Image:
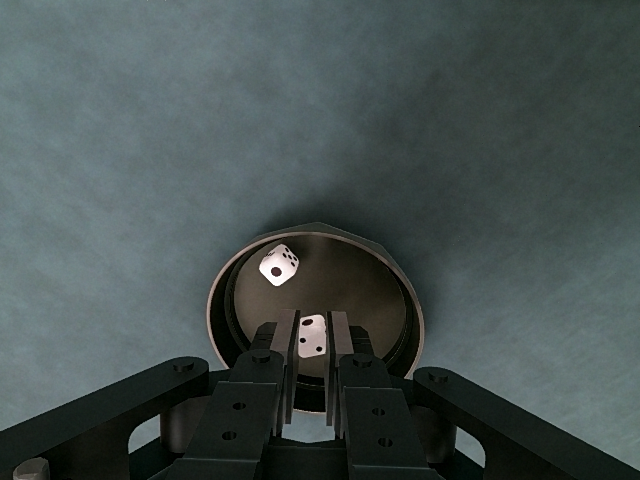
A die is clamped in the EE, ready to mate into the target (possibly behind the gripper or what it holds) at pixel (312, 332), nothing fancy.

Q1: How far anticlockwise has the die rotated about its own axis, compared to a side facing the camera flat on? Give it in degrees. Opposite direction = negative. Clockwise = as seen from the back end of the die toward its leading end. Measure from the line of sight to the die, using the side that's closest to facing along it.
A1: 15
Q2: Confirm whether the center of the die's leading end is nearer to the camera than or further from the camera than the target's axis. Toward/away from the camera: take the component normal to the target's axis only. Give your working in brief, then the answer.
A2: Leading end at (311, 327), target at (312, 332)
Gap along the axis ≈ 5.0 mm
Pushed straight in, it lands at (313, 319)
Its miss has a component of 12.9 px nearer to the camera
Scale that way ≈ 2.2 px/mm
Offset = 12.9 / 2.2 = 5.9 mm
Answer: Nearer
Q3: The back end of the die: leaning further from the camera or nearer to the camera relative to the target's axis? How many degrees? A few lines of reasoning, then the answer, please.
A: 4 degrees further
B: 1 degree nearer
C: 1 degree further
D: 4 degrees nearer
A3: If it were straight, the die would be seen about 36° from end-on
It's seen about 32° from end-on
Its back end leans 36 - 32 = 4° nearer to the camera, so its leading end points further from the camera
Answer: D
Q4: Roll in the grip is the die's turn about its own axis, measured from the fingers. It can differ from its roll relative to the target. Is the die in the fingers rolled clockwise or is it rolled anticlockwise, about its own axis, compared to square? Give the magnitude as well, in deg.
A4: Anticlockwise, 16 degrees
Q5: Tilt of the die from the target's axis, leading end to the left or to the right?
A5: Left
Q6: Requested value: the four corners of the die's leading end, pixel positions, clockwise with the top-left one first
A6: (293, 317), (322, 311), (329, 336), (300, 342)
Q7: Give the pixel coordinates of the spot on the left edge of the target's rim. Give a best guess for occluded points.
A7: (209, 307)
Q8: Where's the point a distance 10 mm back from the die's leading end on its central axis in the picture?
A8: (311, 343)
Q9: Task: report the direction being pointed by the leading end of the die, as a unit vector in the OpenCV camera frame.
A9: [0.00, -0.35, 0.94]
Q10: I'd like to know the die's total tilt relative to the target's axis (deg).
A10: 8 degrees
